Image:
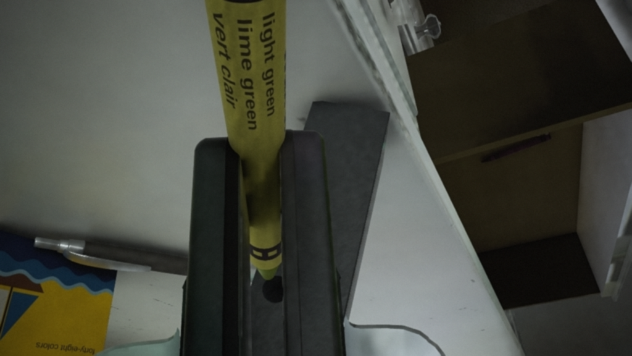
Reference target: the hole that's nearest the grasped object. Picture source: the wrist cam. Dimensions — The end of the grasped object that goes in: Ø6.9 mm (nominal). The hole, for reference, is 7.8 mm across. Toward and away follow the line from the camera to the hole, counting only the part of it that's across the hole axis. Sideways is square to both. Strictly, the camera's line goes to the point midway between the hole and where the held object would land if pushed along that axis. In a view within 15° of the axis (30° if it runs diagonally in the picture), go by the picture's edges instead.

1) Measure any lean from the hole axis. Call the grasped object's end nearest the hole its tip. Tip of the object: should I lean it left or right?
Right.
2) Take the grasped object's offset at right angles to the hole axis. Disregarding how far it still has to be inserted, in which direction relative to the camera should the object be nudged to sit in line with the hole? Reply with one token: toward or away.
away
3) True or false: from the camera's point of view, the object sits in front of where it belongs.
True
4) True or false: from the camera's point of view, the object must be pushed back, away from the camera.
True
